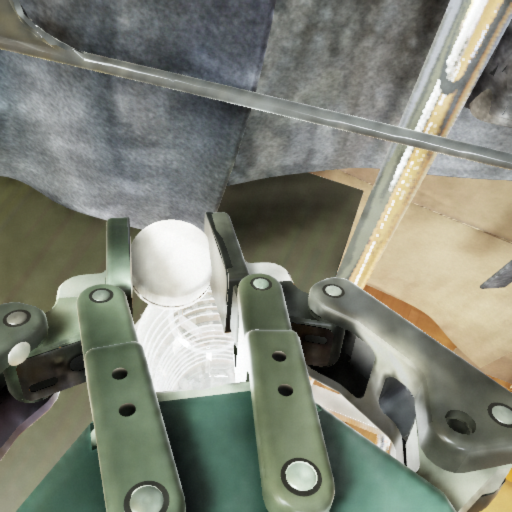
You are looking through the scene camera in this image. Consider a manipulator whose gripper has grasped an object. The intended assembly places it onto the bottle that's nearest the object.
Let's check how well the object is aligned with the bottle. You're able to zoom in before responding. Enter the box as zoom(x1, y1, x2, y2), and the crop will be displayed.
zoom(80, 160, 320, 400)
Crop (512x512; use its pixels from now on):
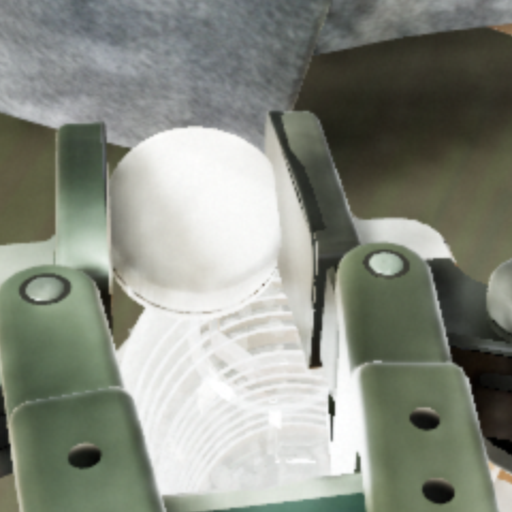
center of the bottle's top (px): [273, 300]
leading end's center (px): [194, 236]
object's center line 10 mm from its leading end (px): [197, 209]
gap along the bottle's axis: 5.1 mm
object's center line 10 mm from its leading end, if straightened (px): [188, 206]
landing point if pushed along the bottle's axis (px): [198, 250]
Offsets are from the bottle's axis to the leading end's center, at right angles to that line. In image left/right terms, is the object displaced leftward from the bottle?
Yes
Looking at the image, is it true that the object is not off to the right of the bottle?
Yes
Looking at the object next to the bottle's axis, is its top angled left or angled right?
right
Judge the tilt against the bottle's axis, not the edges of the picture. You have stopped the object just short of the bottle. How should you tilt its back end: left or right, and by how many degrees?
Left, 7°
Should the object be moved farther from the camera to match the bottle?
No
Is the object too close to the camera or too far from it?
Too far
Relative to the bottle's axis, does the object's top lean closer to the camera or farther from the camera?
closer
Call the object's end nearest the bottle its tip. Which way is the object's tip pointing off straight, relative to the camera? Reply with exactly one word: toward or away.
away
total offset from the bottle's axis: 15.4 mm
